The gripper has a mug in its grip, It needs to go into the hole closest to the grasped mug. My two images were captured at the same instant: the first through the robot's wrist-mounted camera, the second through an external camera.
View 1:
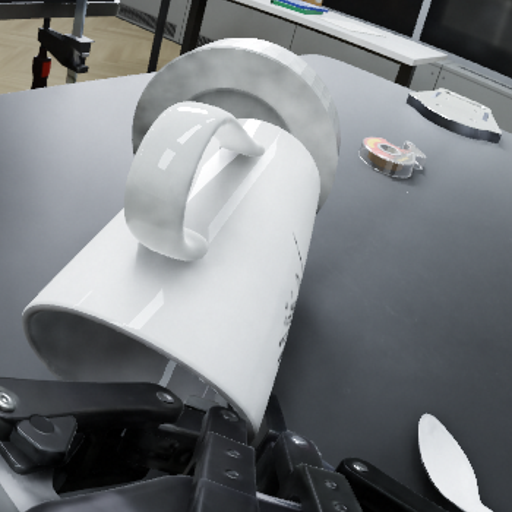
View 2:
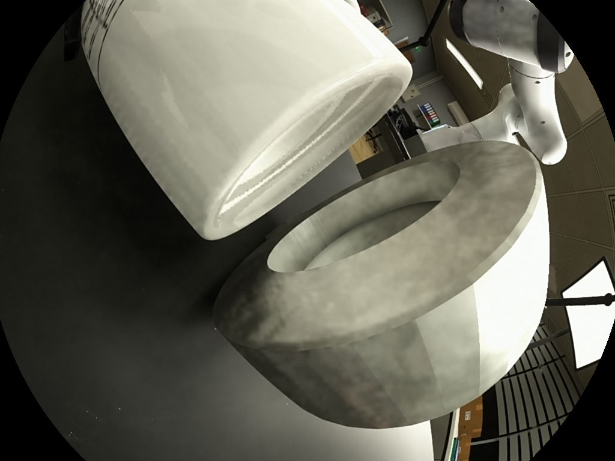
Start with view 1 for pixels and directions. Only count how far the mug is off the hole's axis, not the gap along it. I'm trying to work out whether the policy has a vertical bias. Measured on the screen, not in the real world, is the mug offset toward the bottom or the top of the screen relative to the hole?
Bottom
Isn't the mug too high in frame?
No
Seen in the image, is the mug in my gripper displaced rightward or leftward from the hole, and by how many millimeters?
Rightward, 20.0 mm
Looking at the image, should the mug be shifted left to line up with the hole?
Yes
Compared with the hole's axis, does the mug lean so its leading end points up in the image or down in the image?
Up
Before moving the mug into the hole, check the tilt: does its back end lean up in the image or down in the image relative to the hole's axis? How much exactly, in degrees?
10.6° down
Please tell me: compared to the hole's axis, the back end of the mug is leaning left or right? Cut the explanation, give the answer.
Left
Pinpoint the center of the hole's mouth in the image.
(227, 154)
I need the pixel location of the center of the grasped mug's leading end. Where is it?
(254, 177)
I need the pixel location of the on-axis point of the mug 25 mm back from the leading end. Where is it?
(237, 207)
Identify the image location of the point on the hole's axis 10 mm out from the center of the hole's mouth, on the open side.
(222, 160)
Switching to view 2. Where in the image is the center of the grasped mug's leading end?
(313, 159)
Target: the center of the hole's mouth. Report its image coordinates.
(357, 205)
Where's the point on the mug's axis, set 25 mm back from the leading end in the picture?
(258, 98)
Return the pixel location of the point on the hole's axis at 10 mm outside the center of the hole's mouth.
(344, 181)
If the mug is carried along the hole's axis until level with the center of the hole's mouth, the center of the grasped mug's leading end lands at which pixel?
(351, 226)
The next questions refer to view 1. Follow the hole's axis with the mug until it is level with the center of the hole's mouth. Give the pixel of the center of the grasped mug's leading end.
(262, 161)
